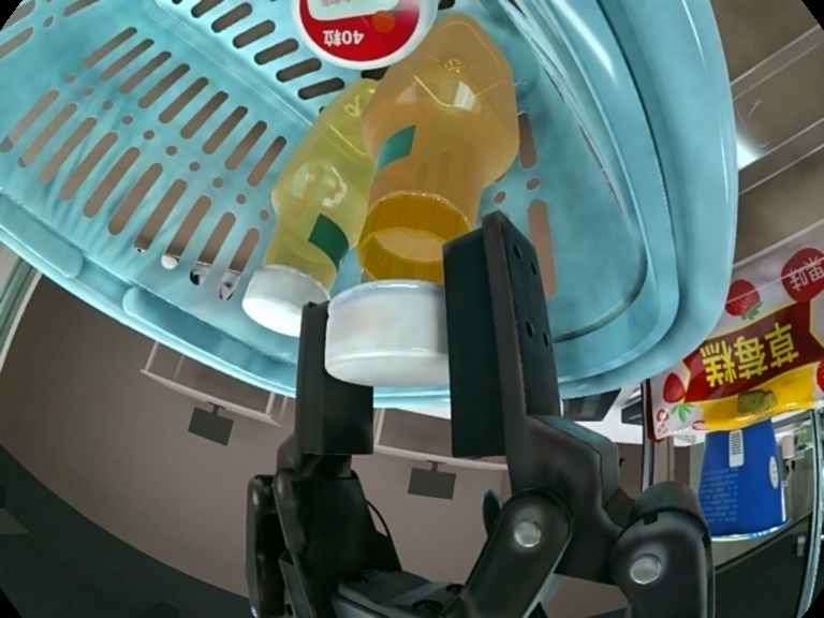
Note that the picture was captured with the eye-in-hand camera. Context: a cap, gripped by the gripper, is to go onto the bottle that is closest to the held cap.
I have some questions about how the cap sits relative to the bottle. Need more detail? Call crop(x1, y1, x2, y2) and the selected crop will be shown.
crop(300, 190, 520, 410)
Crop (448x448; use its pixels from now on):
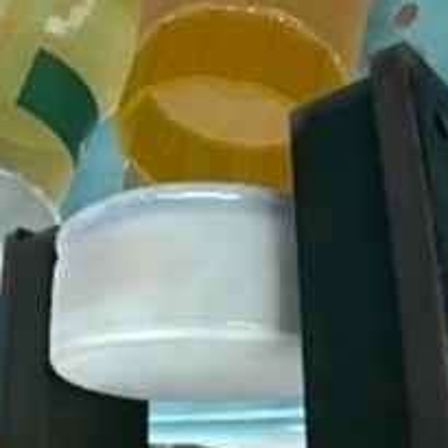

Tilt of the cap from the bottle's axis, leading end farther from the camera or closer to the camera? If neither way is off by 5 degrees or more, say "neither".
neither

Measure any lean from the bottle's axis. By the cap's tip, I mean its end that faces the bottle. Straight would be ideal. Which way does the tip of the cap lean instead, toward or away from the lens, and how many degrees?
Toward the lens, 3°

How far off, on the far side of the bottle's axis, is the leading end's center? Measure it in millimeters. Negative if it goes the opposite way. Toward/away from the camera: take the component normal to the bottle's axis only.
-0.4

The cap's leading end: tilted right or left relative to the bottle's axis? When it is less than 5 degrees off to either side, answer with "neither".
Left

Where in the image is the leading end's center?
(205, 251)

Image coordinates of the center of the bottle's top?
(224, 153)

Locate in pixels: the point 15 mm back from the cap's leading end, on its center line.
(204, 362)

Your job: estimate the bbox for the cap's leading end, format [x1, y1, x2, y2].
[57, 180, 353, 298]

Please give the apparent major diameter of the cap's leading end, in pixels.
297 px

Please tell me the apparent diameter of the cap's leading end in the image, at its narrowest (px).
119 px

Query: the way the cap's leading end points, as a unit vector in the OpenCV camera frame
[-0.01, -0.92, 0.40]

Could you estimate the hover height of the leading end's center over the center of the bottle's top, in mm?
16.3 mm

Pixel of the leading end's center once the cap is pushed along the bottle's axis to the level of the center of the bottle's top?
(226, 151)
